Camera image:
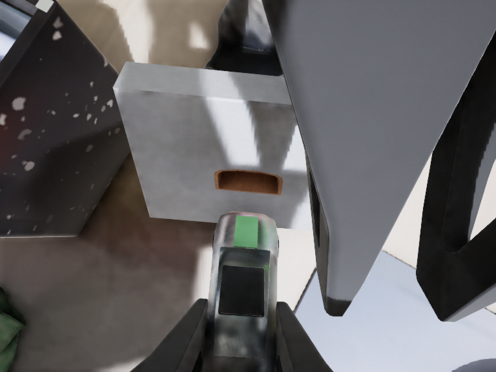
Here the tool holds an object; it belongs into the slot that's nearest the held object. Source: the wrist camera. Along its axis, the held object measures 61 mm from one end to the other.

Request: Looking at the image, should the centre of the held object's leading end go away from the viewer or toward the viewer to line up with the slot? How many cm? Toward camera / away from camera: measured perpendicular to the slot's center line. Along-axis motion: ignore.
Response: toward, 0.42 cm

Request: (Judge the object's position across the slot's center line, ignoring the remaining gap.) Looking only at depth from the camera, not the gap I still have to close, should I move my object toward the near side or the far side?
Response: Toward the near side.

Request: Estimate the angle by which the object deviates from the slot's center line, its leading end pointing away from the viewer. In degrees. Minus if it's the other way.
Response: 1

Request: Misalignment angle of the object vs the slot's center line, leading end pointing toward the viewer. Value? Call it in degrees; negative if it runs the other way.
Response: -1

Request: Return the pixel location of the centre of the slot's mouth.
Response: [248, 181]

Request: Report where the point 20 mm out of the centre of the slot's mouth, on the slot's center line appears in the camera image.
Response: [246, 223]

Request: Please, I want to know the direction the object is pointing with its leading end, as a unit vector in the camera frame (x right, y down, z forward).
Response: [0.05, -0.77, 0.64]

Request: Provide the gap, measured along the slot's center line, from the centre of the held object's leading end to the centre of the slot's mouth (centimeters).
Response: 1.33 cm

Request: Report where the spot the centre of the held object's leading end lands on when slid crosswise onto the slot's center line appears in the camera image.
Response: [247, 208]

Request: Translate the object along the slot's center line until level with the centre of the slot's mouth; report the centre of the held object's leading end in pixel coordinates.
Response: [249, 188]

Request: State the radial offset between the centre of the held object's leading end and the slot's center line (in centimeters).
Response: 0.42 cm
